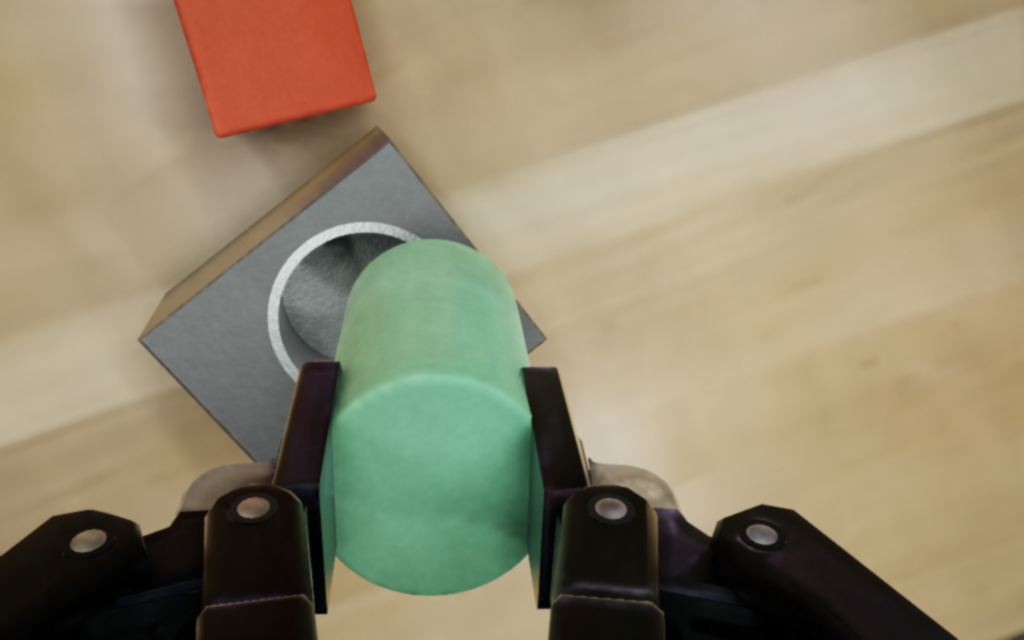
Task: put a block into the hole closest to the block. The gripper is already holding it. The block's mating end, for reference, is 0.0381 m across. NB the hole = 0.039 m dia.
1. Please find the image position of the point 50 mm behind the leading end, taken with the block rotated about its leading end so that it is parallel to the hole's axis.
(464, 390)
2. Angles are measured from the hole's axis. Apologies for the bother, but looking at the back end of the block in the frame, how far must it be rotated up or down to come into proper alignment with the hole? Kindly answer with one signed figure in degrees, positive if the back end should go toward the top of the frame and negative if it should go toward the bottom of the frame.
+6°
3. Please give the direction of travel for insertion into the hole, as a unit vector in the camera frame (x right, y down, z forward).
[-0.19, -0.25, 0.95]
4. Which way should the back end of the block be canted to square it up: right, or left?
It should be canted right.
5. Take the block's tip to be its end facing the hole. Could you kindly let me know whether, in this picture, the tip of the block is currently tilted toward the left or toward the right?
The tip is tilted toward the right.
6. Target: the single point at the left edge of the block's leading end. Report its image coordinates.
(345, 320)
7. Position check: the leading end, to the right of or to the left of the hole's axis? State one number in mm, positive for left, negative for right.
-14
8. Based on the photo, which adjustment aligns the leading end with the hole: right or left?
Left
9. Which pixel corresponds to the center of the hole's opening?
(366, 317)
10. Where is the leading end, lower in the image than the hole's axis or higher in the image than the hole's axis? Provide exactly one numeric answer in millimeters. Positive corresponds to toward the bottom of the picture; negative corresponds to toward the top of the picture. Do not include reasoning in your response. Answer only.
-1
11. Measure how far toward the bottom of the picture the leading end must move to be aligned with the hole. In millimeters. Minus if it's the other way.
+1
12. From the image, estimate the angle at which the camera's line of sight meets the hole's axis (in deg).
14°
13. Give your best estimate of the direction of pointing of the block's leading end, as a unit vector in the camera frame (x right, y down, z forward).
[-0.07, -0.35, 0.93]
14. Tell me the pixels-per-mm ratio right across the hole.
4.5
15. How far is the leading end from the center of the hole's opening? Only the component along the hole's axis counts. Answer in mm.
Hard to tell when looking along the axis: roughly 0 to 11 mm. A side view would settle it.
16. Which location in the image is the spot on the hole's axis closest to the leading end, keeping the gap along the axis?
(368, 325)
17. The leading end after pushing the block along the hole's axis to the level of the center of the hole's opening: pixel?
(429, 312)
